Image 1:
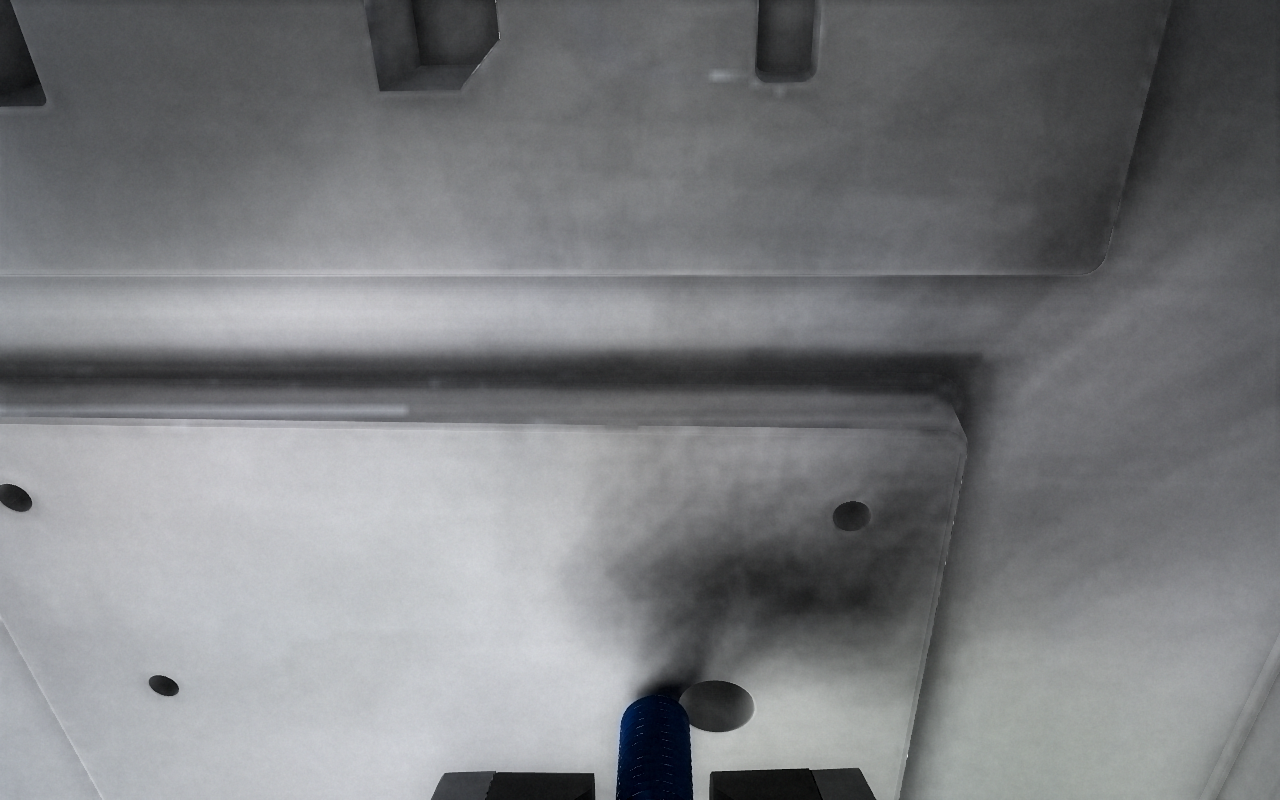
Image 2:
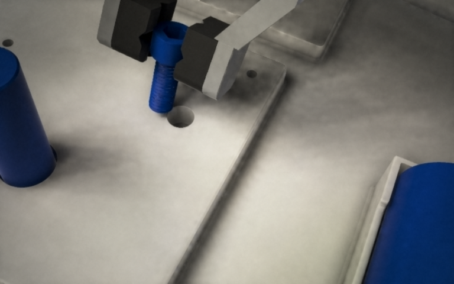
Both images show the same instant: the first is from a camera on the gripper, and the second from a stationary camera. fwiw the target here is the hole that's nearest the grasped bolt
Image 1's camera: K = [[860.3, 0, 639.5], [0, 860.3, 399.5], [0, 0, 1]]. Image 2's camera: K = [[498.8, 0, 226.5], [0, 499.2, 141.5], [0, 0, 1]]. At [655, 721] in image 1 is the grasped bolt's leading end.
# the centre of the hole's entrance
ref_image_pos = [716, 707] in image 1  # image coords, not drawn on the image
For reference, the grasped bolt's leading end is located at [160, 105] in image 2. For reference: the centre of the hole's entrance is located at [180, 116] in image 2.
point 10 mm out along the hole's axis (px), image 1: [716, 782]
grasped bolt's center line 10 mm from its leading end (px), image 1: [654, 780]
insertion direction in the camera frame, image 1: [0.07, -0.51, 0.86]
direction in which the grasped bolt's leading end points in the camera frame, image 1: [0.02, -0.28, 0.96]
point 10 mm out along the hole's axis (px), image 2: [180, 96]
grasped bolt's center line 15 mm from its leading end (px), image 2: [167, 68]
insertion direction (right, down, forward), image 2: [-0.08, 0.57, 0.82]
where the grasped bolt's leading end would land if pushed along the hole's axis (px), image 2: [160, 109]
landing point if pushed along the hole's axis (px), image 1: [656, 708]
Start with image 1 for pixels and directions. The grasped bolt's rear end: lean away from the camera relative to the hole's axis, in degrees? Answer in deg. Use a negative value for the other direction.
-14.7
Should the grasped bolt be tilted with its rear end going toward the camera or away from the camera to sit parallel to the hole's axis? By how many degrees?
14.7 degrees away
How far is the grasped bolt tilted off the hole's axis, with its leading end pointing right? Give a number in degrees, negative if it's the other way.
-2.9
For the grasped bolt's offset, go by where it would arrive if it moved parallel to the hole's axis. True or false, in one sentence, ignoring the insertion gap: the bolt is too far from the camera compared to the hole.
True, it is too far from the camera.
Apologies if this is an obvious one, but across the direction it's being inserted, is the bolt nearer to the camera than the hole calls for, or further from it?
further
